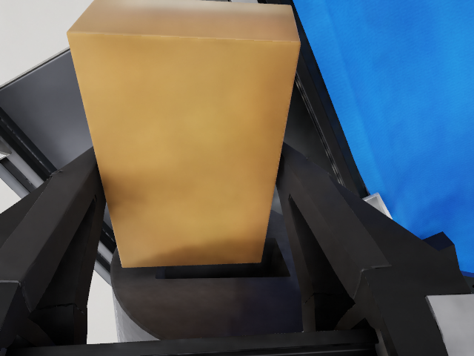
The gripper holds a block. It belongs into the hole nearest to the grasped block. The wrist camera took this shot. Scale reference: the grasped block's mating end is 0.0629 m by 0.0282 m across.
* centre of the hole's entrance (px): [222, 256]
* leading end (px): [192, 241]
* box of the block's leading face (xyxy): [123, 218, 259, 268]
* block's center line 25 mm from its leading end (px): [192, 205]
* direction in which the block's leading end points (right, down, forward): [-0.08, 0.73, 0.67]
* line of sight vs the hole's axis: 47.9°
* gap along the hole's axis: 10.0 mm
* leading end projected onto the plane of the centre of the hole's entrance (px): [192, 256]
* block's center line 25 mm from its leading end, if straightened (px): [194, 197]
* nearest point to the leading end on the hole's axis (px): [223, 241]
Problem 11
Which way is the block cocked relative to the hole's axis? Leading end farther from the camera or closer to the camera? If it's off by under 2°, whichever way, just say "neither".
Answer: farther
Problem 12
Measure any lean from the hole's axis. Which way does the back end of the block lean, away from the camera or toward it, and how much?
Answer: Toward the camera, 12.4 degrees.
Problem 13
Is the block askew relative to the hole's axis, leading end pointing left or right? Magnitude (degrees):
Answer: 0.5° right
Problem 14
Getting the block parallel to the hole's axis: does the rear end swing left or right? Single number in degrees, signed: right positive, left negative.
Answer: 0.5
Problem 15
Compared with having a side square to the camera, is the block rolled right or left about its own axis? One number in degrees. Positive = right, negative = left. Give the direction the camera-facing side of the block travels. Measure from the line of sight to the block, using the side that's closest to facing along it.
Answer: 0.5
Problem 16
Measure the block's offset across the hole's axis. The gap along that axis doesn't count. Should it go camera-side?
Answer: No.
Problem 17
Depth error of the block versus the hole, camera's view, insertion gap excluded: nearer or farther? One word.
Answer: nearer
